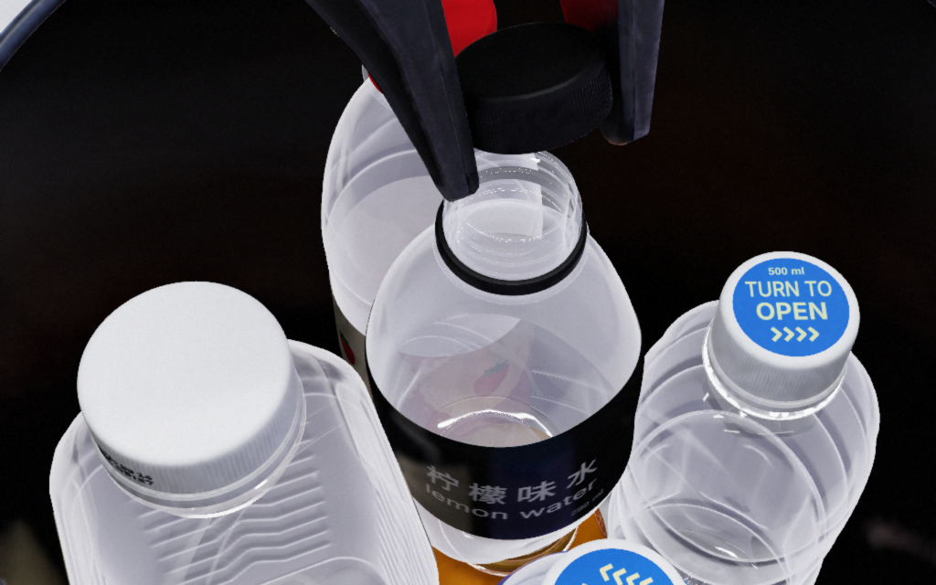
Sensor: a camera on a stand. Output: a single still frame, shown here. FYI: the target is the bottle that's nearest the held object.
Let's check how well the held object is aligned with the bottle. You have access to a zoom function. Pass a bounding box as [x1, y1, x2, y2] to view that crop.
[390, 0, 710, 320]
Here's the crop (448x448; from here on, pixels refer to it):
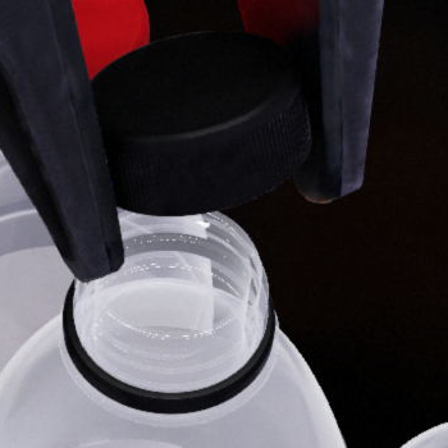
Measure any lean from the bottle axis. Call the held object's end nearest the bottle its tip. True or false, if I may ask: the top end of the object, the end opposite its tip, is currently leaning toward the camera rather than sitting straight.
False
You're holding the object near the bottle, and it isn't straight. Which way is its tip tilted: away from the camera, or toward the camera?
toward
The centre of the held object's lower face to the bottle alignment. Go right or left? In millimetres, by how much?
left, 2.6 mm
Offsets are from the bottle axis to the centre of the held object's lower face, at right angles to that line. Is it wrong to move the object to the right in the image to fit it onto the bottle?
Yes
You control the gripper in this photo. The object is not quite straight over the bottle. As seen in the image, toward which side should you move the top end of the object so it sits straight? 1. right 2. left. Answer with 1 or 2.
1
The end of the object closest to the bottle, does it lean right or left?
It leans right.
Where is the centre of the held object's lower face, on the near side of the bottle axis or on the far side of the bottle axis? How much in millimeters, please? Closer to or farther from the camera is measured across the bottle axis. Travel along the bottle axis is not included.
far side, 9.0 mm
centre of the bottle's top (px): (173,267)
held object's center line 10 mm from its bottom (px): (187,90)
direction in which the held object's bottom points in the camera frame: [0.21, 0.78, 0.60]
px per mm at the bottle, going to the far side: 5.7
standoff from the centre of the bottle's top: 13.4 mm
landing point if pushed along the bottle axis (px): (195,219)
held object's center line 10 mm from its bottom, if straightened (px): (205,105)
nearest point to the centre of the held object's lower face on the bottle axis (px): (177,205)
